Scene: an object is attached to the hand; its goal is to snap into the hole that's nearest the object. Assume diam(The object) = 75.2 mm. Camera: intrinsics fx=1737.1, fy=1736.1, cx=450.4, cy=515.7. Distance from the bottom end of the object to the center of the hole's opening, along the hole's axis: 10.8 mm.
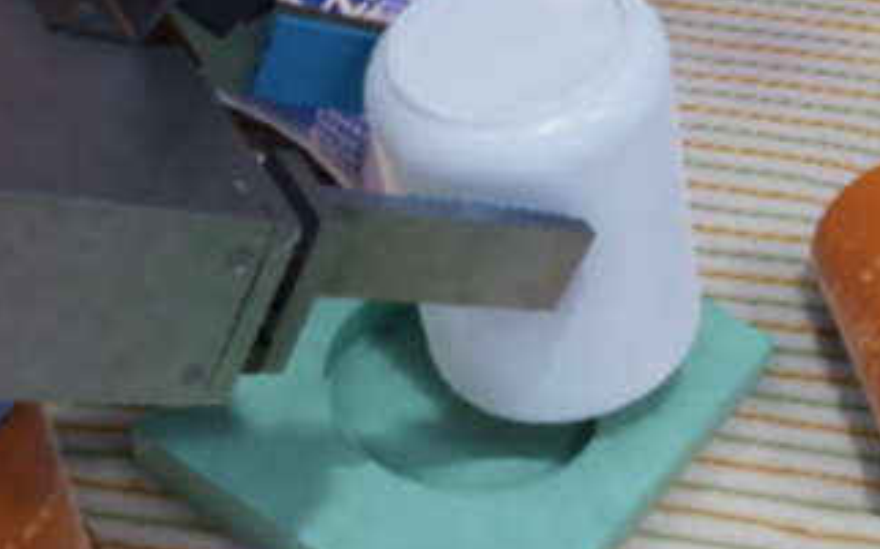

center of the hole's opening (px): [465, 379]
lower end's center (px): [563, 317]
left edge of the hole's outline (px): [325, 354]
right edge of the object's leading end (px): [700, 317]
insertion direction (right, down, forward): [-0.09, 0.59, 0.80]
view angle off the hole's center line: 41°
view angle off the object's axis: 43°
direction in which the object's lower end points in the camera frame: [0.19, 0.58, 0.79]
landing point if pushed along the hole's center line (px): [557, 344]
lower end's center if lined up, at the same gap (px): [469, 353]
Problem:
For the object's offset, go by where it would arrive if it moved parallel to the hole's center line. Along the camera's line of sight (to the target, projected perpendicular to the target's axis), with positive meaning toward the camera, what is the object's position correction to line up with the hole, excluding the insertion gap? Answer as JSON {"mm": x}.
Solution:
{"mm": 19.3}
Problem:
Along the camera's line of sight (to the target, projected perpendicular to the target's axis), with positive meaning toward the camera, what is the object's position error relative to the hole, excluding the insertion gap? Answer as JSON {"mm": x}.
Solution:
{"mm": -19.3}
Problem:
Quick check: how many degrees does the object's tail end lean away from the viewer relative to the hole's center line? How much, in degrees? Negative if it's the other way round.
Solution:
-3
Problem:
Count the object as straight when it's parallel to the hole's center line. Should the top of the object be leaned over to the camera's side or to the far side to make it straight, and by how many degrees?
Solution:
To the far side, 3 degrees.
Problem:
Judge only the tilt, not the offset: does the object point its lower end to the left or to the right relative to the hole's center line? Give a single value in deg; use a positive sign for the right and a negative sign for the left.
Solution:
16
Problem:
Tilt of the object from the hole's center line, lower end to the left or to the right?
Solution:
right
